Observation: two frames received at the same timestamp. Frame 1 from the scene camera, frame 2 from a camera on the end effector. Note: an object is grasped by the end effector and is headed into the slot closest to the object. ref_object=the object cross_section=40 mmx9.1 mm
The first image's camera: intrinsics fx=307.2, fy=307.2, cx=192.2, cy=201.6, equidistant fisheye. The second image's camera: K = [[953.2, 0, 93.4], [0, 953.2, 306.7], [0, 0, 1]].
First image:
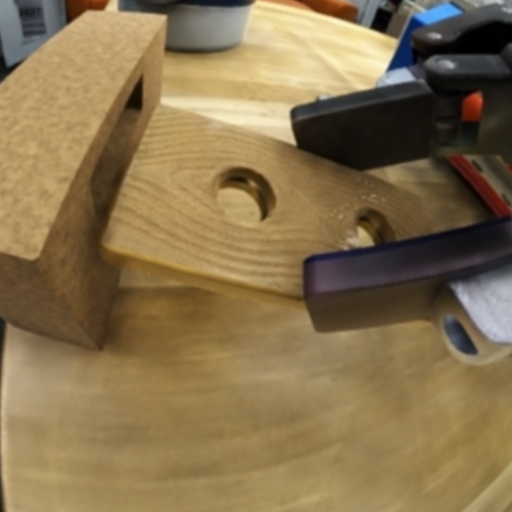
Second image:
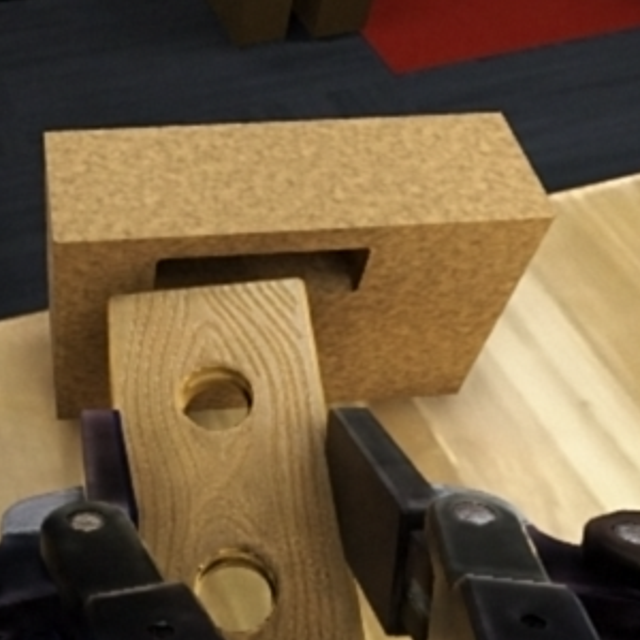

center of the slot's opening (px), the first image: (122, 135)
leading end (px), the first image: (127, 172)
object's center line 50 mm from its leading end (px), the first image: (328, 230)
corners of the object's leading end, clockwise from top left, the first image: (154, 100), (151, 124), (99, 260), (94, 245)
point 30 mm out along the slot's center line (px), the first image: (238, 154)
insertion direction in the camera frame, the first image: [-0.99, -0.16, -0.02]
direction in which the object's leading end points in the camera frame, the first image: [-0.96, -0.27, -0.05]
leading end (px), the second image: (204, 295)
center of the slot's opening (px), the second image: (260, 276)
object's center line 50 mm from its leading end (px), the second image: (228, 526)
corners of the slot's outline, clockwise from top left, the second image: (156, 258), (372, 247), (356, 292), (151, 303)
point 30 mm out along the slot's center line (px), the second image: (291, 393)
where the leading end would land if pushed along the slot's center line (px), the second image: (200, 277)
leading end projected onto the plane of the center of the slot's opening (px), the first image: (106, 169)

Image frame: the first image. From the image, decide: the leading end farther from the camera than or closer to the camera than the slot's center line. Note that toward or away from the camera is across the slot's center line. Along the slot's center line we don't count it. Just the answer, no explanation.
closer

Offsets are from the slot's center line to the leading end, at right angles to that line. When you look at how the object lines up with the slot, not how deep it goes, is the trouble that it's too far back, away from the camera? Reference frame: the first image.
No

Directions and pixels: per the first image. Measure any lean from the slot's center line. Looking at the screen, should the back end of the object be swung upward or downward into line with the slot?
upward

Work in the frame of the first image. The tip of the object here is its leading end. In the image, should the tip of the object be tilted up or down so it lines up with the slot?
down

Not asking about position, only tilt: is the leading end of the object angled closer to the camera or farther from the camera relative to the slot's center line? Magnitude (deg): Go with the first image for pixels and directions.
closer, 1 deg

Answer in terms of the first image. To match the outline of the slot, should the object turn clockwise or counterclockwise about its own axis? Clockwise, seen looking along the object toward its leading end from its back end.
clockwise

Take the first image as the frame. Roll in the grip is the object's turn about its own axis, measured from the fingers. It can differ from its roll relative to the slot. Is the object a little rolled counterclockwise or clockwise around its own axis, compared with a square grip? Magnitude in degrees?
counterclockwise, 9 deg
